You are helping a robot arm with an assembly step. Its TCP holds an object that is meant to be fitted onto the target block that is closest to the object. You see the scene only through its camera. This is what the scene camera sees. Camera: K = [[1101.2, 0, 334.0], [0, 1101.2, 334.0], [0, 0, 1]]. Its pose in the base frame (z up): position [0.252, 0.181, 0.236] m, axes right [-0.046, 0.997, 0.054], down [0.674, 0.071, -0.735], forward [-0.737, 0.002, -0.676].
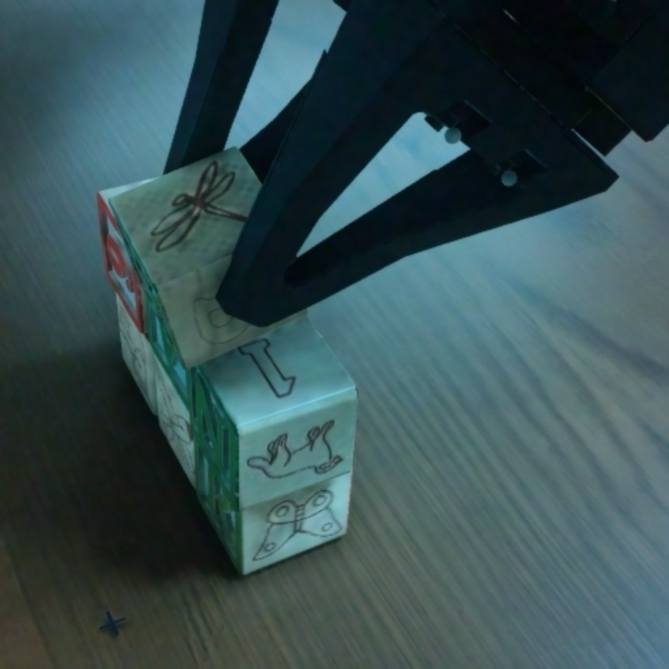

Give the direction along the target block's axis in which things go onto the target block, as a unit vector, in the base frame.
[0.00, 0.00, -1.00]

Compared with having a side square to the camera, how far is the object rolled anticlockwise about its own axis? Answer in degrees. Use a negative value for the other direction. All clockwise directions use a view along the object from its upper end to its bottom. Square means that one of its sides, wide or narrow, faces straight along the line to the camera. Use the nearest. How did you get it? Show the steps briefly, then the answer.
Across its bottom, its midline runs from (162, 328) to (282, 274)
Square to the camera, that would run from (158, 319) to (286, 282)
So it's rolled about 10° anticlockwise
=> 10

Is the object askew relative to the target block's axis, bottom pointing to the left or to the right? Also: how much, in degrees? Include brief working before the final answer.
Bottom at (222, 301)
20 mm back along its center line: (205, 242)
If it were straight, that would be at (221, 231)
The difference has a component of 15.7 px to the left
At about 4.7 px/mm, that's 15.7 / 4.7 = 3.3 mm
Its upper end leans asin(3.3 / 20) = 9° that way, so its bottom points to the right
=> Right, 9°

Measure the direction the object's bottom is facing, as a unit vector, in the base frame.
[-0.19, 0.15, -0.97]

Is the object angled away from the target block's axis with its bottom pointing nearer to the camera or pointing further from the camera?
Further

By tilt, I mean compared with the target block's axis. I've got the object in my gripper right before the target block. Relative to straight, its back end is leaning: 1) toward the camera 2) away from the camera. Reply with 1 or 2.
1

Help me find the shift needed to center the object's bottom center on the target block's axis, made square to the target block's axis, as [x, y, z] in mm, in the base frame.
[9.5, 12.0, 0.0]

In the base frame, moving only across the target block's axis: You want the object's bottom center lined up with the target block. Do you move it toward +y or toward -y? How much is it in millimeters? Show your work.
Move to the right ≈ 10.9 mm, along [-0.10, 0.99, 0.00]
Move further from the camera ≈ -10.7 mm, along [-0.99, -0.10, 0.00]
y: 10.9 × 0.99 + -10.7 × -0.1 = 11.9 mm
=> +y, 11.9 mm

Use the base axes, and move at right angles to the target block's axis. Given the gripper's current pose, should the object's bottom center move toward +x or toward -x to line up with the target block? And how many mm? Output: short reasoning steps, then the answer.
Move to the right ≈ 10.9 mm, along [-0.10, 0.99, 0.00]
Move further from the camera ≈ -10.7 mm, along [-0.99, -0.10, 0.00]
x: 10.9 × -0.1 + -10.7 × -0.99 = 9.5 mm
=> +x, 9.5 mm

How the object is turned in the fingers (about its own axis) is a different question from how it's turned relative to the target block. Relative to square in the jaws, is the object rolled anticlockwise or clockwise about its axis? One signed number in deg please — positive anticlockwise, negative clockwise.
-1

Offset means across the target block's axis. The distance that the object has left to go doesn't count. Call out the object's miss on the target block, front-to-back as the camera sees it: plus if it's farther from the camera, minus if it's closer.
+10.7 mm

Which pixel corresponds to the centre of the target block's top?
(271, 364)

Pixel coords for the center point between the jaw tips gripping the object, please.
(205, 265)

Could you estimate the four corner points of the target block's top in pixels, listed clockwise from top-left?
(185, 343), (303, 308), (360, 387), (234, 428)

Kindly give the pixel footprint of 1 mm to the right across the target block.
4.4

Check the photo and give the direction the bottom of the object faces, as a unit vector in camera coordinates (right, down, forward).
[0.10, 0.60, 0.79]

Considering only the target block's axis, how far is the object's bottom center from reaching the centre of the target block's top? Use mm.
9.8 mm

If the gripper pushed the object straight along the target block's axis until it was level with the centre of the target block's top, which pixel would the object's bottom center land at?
(223, 333)
